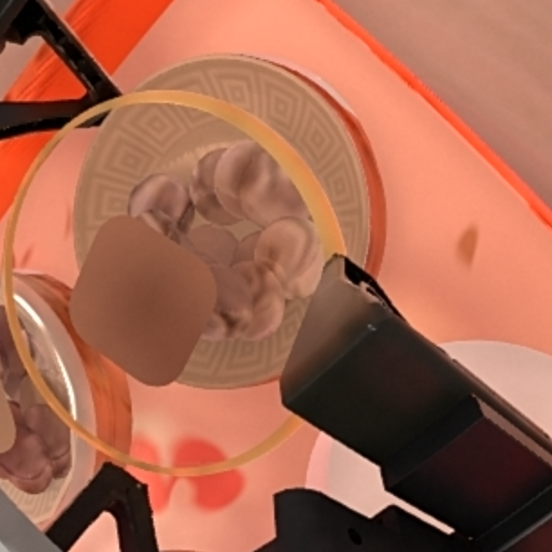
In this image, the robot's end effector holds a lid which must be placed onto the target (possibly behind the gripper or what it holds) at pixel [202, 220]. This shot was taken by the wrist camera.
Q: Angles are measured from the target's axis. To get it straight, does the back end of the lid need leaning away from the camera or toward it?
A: Away from the camera
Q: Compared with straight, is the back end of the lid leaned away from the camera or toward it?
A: Toward the camera
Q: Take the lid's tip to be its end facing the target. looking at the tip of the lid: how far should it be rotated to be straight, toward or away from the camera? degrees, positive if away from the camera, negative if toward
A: -4°
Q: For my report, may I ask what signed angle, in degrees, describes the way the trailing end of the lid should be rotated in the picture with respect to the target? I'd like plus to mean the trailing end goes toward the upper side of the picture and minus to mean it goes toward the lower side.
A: +4°
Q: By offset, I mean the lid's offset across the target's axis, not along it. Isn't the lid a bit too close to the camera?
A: No
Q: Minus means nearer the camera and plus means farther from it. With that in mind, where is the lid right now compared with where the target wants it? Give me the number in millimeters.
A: +3.4 mm
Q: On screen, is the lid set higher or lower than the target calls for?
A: lower
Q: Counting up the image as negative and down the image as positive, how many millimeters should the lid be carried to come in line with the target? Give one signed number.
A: -19.5 mm
